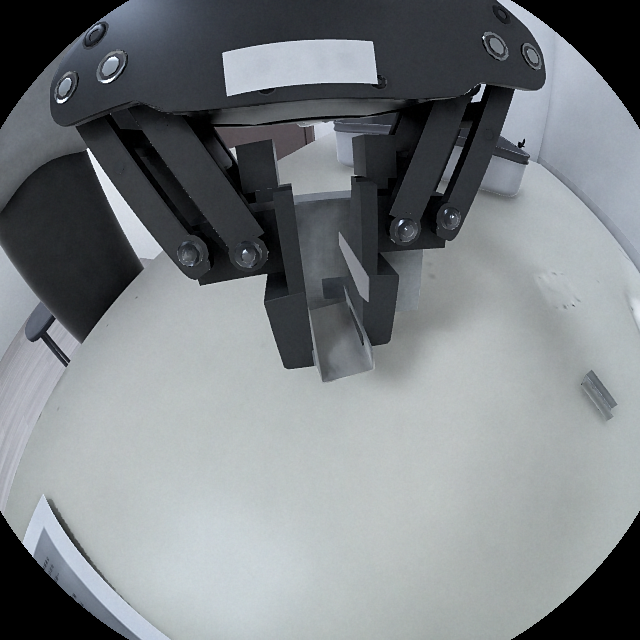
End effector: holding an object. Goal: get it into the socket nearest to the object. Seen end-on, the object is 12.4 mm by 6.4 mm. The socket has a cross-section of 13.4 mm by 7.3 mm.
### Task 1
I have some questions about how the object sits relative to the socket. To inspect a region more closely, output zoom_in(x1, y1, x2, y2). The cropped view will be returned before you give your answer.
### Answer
zoom_in(260, 240, 400, 380)
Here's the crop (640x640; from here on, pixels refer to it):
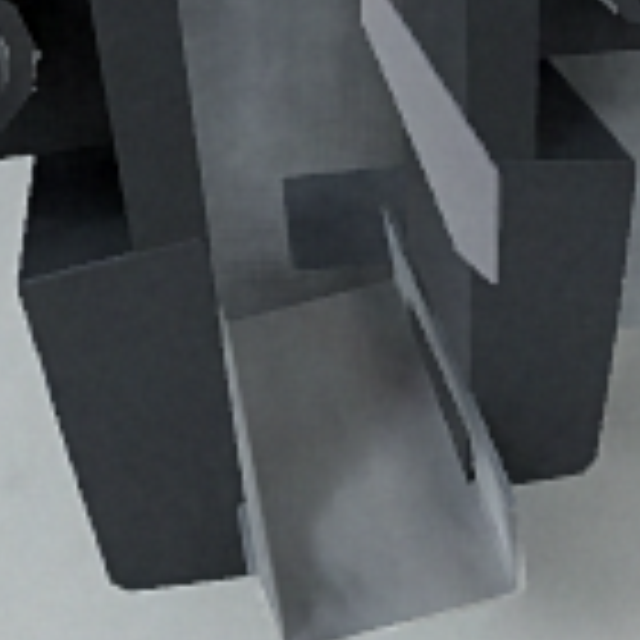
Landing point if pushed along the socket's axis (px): (296, 226)
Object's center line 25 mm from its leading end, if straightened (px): (339, 528)
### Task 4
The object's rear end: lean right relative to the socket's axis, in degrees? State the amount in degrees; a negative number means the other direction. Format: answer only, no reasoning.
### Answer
4
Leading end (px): (302, 266)
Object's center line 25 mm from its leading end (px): (383, 546)
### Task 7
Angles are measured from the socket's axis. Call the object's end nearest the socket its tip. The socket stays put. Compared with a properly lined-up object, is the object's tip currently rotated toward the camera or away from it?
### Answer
The tip is rotated 4° toward the camera.
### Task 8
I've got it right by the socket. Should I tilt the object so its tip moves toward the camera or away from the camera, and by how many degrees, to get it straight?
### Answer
Tip away from the camera, 4°
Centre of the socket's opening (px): (383, 215)
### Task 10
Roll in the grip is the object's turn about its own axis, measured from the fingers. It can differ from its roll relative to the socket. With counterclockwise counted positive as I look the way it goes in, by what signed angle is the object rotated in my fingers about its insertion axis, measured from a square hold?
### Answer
8°
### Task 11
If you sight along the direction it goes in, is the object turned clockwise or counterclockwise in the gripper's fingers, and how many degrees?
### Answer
Counterclockwise, 8 degrees
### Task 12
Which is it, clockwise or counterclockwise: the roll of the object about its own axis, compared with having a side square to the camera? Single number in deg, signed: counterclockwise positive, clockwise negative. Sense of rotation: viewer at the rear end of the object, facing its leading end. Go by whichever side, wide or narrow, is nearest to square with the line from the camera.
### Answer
-2
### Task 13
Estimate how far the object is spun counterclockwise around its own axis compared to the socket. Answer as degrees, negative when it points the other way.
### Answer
8
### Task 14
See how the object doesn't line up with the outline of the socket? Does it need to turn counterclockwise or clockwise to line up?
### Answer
clockwise
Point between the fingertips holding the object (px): (344, 467)
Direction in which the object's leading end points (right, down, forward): [-0.13, -0.60, 0.79]
